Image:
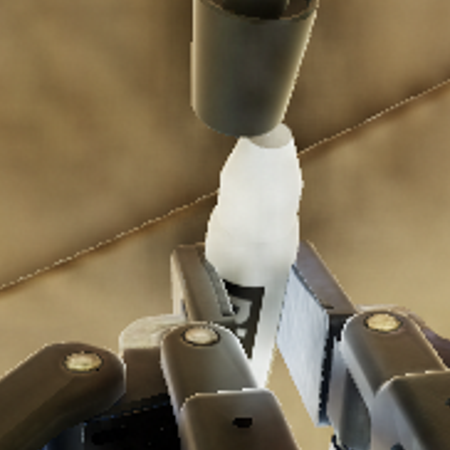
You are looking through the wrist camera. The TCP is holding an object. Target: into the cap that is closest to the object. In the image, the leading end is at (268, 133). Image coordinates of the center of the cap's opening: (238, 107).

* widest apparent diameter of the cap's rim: 88 px
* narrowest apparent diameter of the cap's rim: 54 px
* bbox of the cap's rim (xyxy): [193, 81, 281, 136]
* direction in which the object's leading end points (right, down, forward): [-0.02, -0.80, -0.60]
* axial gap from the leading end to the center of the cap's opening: 4 mm
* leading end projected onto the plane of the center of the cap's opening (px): (272, 114)
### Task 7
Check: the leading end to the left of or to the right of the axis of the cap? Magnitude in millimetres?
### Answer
right, 6 mm
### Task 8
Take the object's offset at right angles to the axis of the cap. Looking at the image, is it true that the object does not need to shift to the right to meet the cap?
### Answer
Yes
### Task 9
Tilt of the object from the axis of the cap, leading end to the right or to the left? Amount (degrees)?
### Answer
left, 3 degrees
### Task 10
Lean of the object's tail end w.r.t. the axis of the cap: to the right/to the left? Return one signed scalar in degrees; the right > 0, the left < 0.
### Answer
3
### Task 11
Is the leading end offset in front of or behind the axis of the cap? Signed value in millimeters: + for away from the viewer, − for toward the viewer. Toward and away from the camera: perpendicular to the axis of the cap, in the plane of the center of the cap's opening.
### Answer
0
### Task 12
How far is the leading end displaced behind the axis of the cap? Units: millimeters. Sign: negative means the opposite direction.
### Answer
0
